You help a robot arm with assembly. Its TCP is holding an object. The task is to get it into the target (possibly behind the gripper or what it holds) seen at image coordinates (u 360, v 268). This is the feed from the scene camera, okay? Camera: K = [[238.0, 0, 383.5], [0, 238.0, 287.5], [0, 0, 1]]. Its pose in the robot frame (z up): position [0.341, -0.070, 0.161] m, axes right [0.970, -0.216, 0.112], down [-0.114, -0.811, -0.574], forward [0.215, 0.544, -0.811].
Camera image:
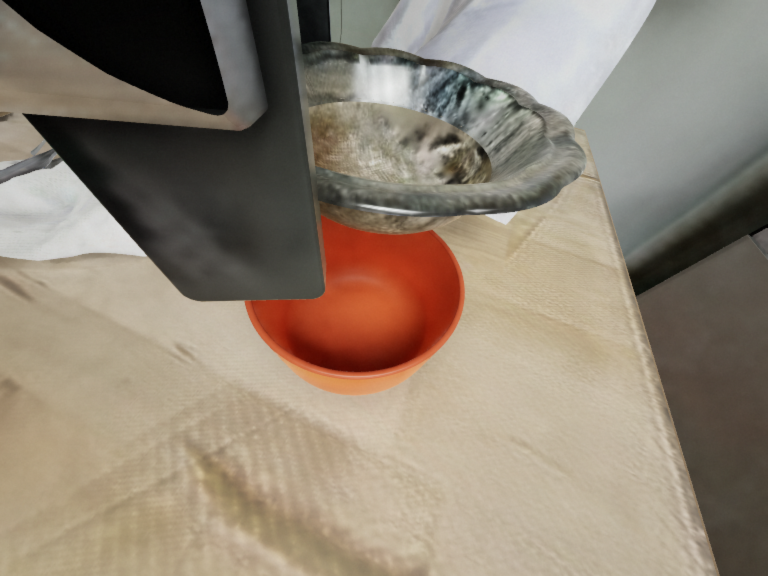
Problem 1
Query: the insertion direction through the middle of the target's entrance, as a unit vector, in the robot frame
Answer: [0.00, 0.00, -1.00]

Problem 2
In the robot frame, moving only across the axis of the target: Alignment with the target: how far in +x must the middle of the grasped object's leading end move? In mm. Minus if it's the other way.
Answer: -9.3

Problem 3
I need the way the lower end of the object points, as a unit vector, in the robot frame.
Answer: [0.00, -0.01, -1.00]

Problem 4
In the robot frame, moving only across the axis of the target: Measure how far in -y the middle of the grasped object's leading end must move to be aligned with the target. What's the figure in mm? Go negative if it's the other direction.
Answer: 16.8

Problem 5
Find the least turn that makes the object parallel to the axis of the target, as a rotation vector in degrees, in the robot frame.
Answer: [0, 0, 0]

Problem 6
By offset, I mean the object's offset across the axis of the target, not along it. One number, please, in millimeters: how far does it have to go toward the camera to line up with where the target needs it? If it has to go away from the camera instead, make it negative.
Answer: +18.5 mm

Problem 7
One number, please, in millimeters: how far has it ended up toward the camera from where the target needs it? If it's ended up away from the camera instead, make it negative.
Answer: -18.5 mm

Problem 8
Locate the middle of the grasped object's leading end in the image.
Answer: (381, 196)

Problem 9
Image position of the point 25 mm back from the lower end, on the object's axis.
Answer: (391, 108)

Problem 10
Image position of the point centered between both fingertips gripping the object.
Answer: (300, 206)

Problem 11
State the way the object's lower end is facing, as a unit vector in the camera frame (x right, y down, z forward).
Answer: [-0.12, 0.58, 0.81]

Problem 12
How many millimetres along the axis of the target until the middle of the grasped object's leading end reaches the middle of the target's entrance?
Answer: 16.5 mm

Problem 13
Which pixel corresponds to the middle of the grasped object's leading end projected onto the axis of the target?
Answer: (362, 231)

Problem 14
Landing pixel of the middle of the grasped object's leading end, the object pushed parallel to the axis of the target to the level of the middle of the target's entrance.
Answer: (377, 233)
